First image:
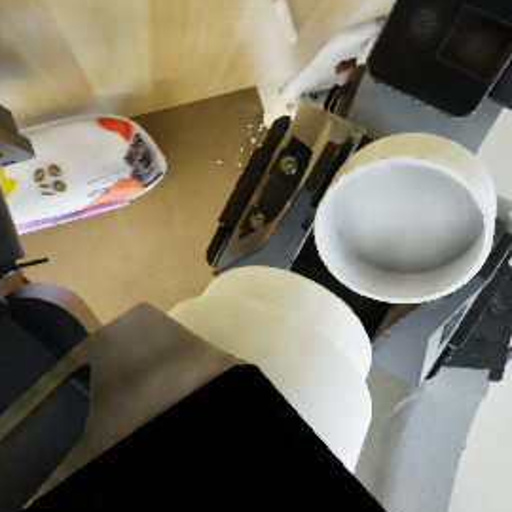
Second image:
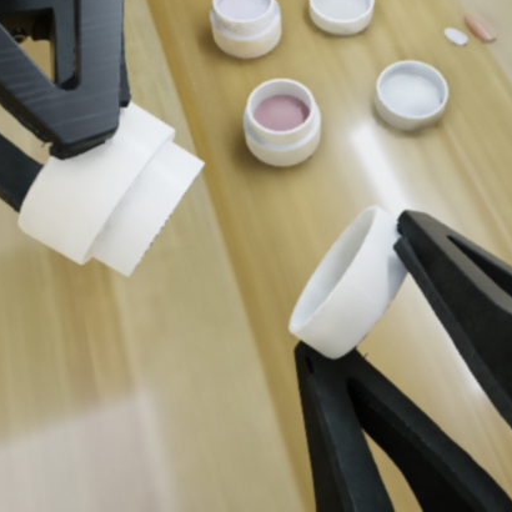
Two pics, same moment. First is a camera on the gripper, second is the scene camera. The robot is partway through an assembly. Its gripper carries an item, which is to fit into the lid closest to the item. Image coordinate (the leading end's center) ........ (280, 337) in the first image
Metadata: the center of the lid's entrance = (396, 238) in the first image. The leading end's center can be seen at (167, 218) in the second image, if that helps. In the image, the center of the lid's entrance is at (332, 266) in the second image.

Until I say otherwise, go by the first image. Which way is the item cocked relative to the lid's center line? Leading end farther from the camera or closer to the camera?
Closer
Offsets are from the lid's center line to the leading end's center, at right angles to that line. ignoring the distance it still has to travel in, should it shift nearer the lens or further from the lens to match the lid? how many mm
nearer the lens, 1 mm
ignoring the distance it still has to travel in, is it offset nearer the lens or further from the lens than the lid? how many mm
further from the lens, 1 mm
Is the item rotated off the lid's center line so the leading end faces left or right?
Right
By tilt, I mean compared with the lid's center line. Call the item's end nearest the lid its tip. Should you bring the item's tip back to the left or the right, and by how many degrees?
The left, 2°
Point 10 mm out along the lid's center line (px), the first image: (386, 266)
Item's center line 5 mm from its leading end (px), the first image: (269, 359)
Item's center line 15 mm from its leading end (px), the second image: (106, 181)
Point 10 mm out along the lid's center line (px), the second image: (296, 240)
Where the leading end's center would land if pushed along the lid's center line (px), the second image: (300, 310)
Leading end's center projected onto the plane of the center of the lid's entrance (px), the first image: (336, 224)
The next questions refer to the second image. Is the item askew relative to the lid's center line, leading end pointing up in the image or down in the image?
Up
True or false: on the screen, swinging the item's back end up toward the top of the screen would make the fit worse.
False
